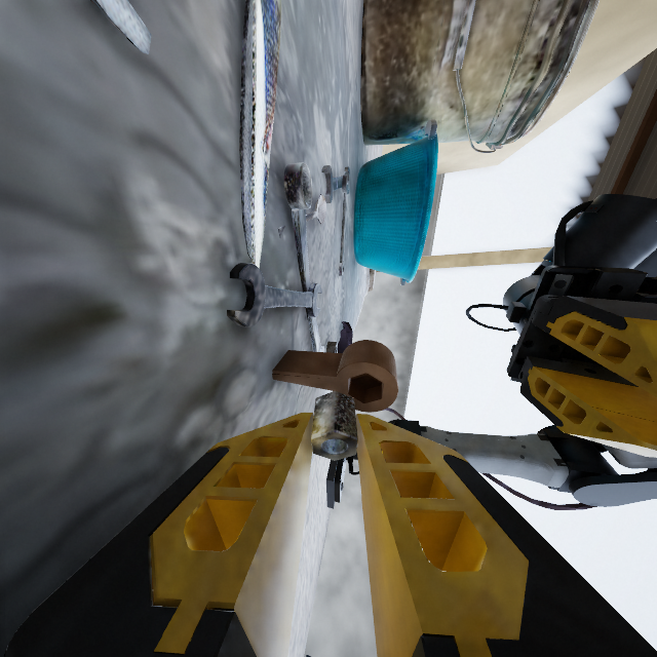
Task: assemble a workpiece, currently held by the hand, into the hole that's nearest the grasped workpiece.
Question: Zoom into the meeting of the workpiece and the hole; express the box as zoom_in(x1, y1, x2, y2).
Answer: zoom_in(260, 310, 420, 470)
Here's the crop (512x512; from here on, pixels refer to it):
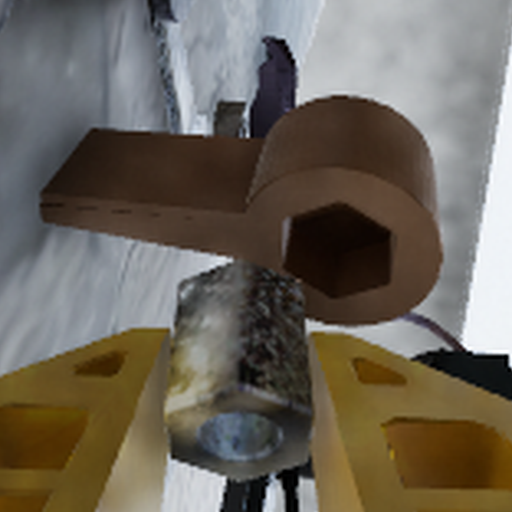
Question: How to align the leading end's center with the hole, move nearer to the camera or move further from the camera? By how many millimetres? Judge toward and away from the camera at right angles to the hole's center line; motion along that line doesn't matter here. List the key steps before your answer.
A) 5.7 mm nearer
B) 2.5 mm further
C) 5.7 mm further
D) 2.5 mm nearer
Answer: Leading end at (240, 306), hole at (337, 252)
Gap along the axis ≈ 18.7 mm
Pushed straight in, it lands at (261, 223)
Its miss has a component of 11.8 px nearer to the camera
Scale that way ≈ 4.72 px/mm
Offset = 11.8 / 4.72 = 2.5 mm
Answer: B
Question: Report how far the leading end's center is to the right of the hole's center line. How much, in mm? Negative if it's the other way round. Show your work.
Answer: Leading end at (240, 306), hole at (337, 252)
Gap along the axis ≈ 18.7 mm
Pushed straight in, it lands at (261, 223)
Its miss has a component of 79.3 px to the left
Scale that way ≈ 6.08 px/mm
Offset = 79.3 / 6.08 = 13.0 mm
Answer: -13.0
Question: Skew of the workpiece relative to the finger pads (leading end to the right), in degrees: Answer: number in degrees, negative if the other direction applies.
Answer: 0
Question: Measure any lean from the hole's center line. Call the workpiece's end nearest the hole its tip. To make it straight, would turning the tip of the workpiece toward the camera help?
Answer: No
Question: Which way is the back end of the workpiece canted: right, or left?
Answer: It's canted right.
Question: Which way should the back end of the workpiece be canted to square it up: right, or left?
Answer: It should be canted left.
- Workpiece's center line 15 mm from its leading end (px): (239, 407)
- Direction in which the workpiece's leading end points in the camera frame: [0.03, -0.51, 0.86]
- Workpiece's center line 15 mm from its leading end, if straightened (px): (216, 397)
